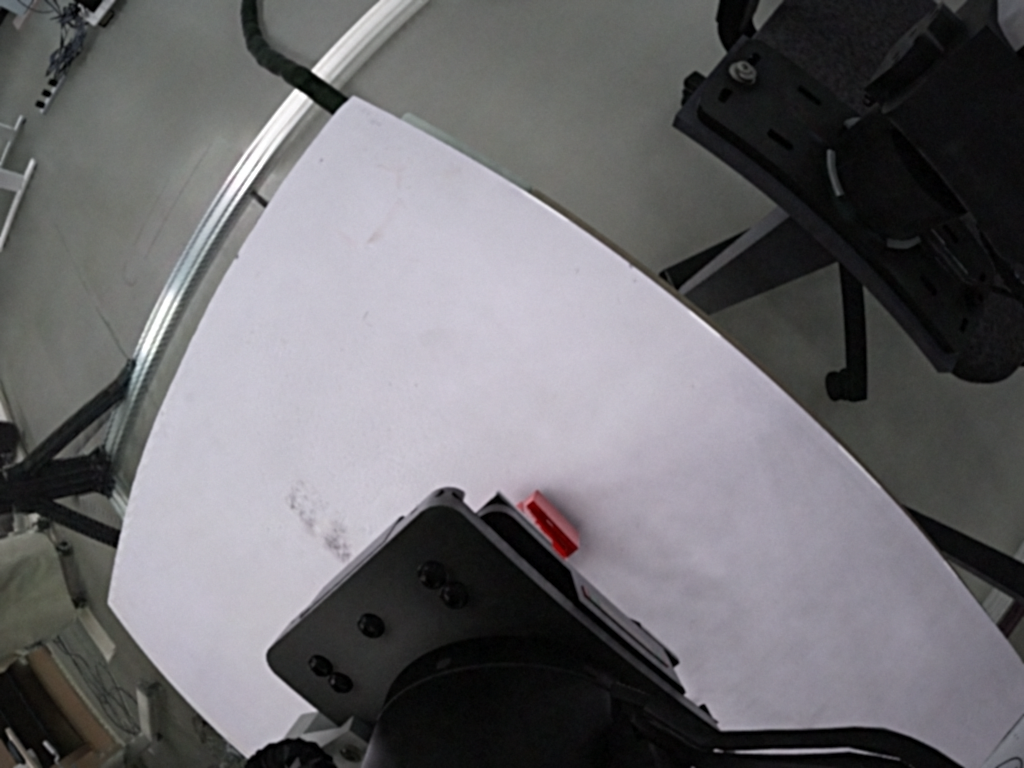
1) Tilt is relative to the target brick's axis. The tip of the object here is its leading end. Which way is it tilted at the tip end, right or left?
left
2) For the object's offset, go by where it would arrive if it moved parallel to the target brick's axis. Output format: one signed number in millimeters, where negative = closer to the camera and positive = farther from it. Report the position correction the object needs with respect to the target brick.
1.1
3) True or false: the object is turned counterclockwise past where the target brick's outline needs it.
False
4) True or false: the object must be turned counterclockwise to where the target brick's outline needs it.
True
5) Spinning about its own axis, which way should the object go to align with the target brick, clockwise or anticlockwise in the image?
It should go anticlockwise.
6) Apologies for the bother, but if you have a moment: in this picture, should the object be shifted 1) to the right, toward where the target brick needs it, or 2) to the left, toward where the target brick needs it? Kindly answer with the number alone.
1
